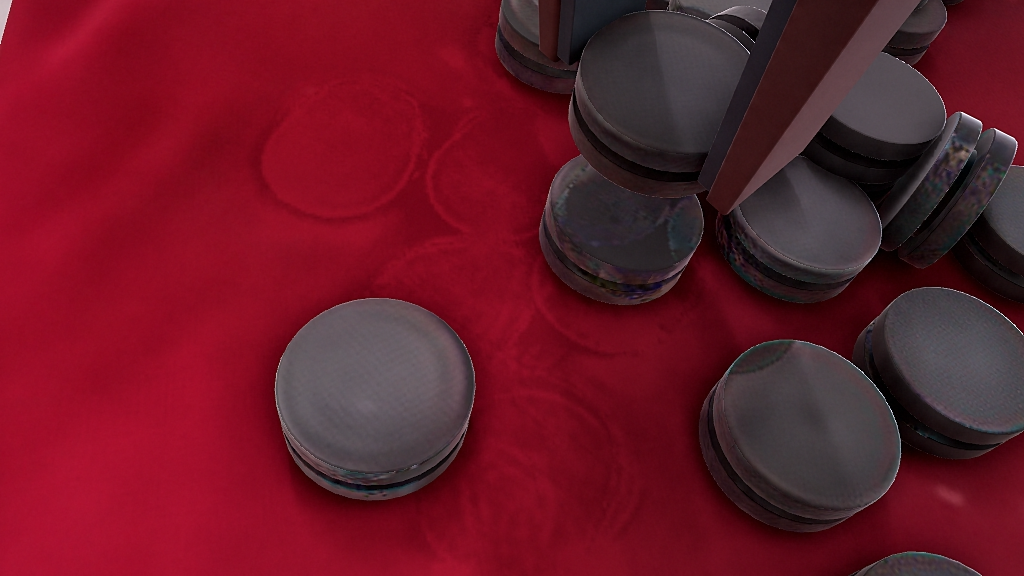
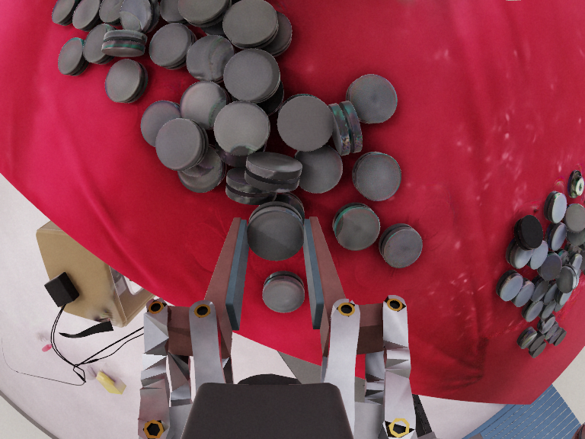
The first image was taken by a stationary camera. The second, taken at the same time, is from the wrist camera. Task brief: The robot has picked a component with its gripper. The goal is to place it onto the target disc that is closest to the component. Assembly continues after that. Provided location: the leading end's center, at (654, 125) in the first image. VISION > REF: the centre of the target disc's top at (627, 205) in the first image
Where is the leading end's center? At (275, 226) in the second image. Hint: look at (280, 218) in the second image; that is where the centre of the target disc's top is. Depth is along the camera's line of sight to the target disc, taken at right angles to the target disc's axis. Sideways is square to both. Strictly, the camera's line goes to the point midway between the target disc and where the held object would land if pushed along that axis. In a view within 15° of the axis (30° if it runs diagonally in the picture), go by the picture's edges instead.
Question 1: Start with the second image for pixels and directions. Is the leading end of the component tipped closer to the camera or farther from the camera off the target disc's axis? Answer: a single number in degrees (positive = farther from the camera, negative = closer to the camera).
-6
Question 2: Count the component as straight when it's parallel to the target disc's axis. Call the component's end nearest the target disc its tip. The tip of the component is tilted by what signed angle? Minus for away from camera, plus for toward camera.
+6°
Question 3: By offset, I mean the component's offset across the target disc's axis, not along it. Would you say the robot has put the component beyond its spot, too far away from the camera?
No
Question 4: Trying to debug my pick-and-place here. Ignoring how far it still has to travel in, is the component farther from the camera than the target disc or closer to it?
Closer
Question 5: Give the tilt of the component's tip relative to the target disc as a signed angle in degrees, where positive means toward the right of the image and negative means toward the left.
-4°
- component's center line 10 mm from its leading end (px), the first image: (669, 89)
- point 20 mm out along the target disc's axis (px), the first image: (656, 136)
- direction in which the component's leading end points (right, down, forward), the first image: [-0.09, 0.46, 0.88]
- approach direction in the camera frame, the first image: [-0.15, 0.56, 0.82]
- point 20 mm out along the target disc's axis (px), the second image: (279, 228)
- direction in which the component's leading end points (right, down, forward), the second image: [-0.06, -0.44, 0.90]
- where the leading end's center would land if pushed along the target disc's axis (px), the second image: (277, 215)
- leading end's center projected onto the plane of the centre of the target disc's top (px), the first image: (625, 196)
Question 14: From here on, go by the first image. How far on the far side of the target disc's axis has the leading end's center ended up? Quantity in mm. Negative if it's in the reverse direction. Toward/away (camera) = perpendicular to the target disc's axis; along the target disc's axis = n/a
2
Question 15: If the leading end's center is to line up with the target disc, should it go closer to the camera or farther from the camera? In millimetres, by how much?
closer, 2 mm
